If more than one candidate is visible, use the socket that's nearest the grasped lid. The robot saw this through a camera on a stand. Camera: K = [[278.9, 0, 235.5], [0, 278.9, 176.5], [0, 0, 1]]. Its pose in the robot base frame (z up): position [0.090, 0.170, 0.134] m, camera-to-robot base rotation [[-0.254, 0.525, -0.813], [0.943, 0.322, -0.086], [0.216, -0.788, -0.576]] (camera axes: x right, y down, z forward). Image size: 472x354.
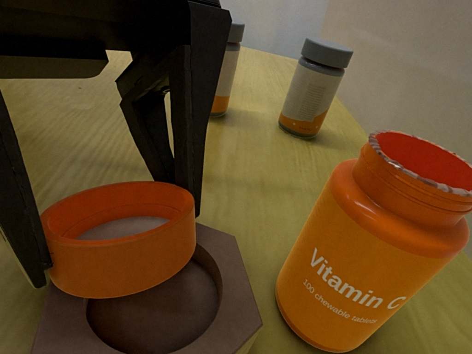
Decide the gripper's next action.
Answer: Swing the grasped lid's tail end 8° right and 19° toward the camera, pivoting on its leading end. Shift the grasped lid 11.0 mm right and 7.6 mm toward the camera. Then guide it straight in.

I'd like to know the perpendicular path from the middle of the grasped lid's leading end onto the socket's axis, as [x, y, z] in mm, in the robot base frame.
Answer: [1.6, 13.3, 0.0]

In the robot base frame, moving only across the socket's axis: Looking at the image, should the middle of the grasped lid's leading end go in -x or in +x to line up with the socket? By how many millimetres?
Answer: +x, 1.6 mm

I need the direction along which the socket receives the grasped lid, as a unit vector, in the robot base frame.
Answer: [0.00, 0.00, -1.00]

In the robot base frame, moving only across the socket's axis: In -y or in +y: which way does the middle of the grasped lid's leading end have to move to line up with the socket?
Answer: +y
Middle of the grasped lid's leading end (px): (128, 250)
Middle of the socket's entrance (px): (158, 283)
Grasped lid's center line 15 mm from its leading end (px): (123, 214)
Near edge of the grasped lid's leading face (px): (118, 299)
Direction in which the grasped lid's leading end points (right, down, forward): [0.00, 0.94, 0.34]
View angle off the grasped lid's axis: 58°
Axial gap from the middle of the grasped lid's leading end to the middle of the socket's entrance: 10.5 mm
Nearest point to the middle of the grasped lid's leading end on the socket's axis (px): (159, 266)
